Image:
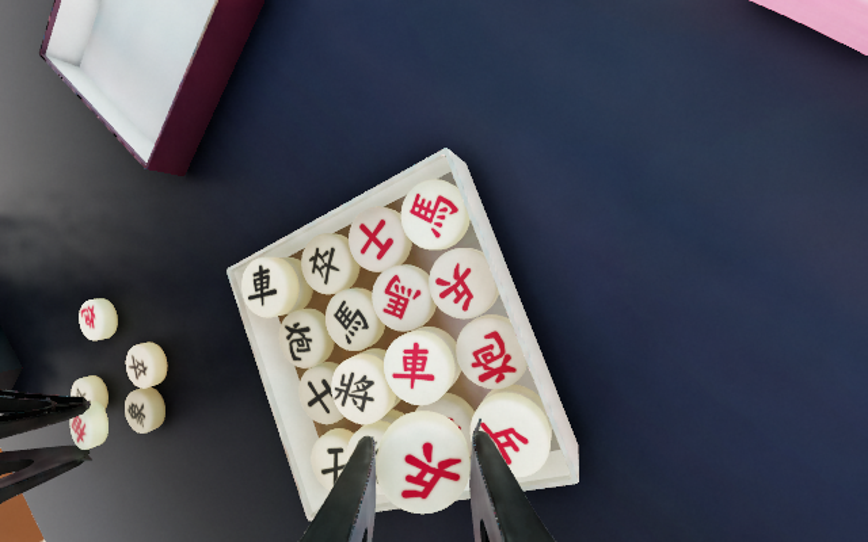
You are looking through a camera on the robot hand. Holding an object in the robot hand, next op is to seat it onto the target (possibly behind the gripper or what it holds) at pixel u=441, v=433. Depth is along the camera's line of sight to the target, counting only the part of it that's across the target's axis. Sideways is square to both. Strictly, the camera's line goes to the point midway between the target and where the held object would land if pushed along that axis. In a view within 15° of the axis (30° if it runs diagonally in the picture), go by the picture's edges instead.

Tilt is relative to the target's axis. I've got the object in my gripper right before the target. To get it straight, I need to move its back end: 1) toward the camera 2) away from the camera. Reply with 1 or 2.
2
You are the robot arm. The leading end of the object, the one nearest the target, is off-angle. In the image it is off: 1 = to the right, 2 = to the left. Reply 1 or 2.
2
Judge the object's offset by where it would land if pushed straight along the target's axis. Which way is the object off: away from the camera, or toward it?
toward
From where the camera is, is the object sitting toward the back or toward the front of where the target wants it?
front
